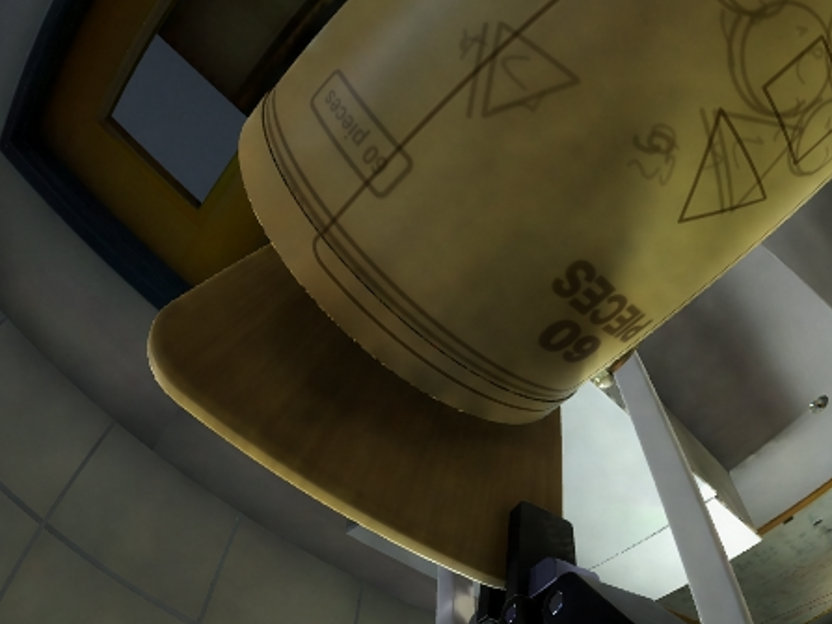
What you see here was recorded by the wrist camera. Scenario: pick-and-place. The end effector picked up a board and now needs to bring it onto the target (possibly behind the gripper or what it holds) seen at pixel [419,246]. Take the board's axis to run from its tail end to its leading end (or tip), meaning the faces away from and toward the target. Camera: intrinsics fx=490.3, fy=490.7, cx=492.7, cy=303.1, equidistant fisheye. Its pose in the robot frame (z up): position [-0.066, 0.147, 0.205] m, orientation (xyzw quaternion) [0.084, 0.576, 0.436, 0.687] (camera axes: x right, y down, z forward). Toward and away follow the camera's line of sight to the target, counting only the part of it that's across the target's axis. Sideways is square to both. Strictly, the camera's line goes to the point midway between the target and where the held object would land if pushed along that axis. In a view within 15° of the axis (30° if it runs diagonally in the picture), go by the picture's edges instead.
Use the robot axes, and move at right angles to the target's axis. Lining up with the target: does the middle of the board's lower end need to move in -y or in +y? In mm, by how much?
25.8 mm -y
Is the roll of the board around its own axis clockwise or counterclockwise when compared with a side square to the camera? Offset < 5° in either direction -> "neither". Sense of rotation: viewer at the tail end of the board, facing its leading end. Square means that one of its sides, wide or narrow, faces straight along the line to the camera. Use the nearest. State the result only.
neither
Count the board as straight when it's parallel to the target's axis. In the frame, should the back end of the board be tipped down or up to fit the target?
up
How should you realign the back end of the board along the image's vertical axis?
Tilt it up
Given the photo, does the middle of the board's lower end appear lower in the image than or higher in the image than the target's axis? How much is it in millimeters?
24.4 mm lower
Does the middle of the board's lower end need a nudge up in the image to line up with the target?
yes
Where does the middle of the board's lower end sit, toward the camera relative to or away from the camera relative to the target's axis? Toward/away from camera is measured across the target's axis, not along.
away
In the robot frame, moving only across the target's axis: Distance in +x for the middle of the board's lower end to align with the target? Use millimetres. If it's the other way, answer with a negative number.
-1.4
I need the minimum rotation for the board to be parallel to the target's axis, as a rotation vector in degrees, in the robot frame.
[13, 3, 0]
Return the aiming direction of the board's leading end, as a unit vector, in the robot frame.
[0.04, -0.23, -0.97]
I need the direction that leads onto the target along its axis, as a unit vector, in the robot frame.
[0.00, 0.00, -1.00]
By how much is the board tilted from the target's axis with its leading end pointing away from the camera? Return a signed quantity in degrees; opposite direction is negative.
-1
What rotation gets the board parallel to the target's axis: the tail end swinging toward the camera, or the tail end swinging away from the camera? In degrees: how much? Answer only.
1° toward
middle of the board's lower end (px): (430,309)
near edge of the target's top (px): (322,316)
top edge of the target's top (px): (288,106)
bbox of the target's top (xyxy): [237, 106, 556, 423]
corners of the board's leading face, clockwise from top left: (116,332), (377,185), (556,300), (568,598)
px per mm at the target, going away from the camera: 0.8
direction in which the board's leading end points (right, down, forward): [0.54, -0.76, -0.37]
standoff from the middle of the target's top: 21.2 mm
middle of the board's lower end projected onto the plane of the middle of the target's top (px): (462,281)
